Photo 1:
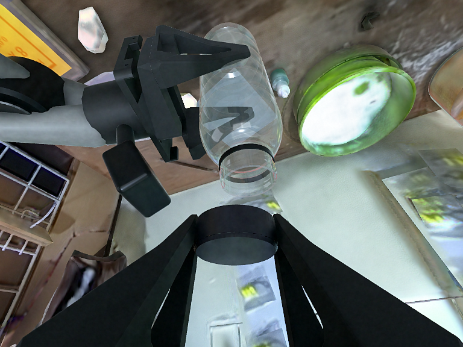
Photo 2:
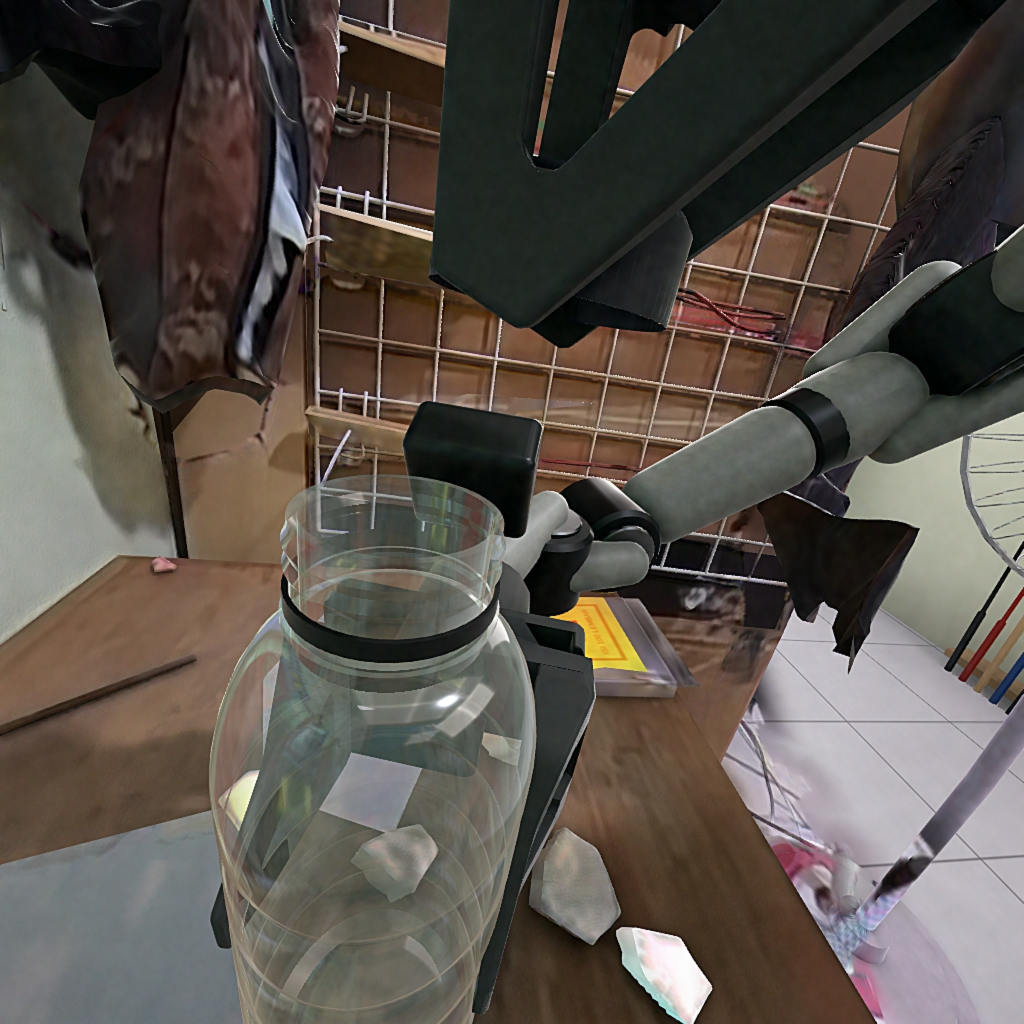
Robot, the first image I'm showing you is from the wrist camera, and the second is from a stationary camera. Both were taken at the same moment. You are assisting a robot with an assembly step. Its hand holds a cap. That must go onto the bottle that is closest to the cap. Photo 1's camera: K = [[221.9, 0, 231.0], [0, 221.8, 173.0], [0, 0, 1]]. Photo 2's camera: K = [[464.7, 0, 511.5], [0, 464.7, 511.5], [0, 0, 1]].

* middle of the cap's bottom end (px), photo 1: [235, 224]
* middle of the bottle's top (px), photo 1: [249, 182]
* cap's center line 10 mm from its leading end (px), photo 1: [235, 244]
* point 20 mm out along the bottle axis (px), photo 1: [253, 210]
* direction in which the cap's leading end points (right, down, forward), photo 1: [-0.01, -0.78, 0.63]
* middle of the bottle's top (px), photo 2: [401, 510]
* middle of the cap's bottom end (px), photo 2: [547, 306]
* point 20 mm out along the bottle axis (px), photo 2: [408, 394]
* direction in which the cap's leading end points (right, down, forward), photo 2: [-0.20, 0.92, 0.32]
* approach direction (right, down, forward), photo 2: [-0.15, 0.91, 0.38]
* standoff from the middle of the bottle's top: 36.2 mm
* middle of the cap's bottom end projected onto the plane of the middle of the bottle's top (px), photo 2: [513, 509]
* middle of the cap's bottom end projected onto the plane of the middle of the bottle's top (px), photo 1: [229, 167]
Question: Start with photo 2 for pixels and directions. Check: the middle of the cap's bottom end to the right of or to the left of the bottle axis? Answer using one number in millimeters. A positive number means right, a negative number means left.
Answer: 20.3
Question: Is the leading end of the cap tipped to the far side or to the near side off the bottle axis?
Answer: near side
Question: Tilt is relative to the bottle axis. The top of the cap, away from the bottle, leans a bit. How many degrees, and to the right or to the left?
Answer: 3° to the right
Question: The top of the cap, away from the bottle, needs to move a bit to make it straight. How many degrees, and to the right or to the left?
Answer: 3° to the left
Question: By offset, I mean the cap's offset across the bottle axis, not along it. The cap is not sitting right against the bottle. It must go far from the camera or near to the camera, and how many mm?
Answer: Near to the camera, by 6.6 mm.
